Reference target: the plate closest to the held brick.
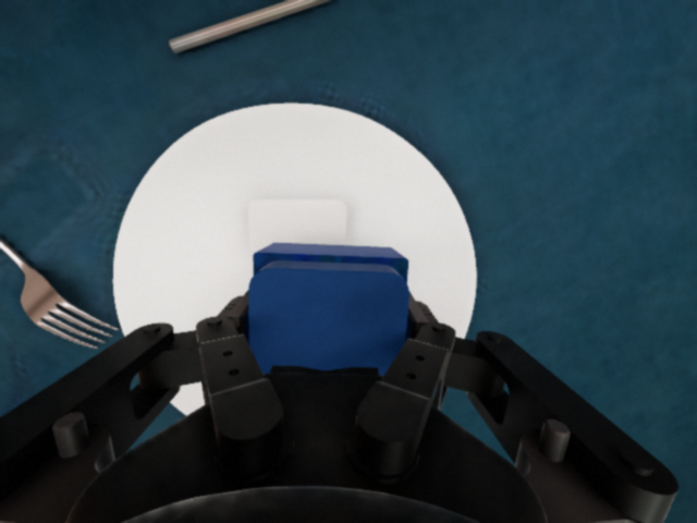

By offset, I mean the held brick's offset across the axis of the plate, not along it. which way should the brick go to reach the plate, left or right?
left
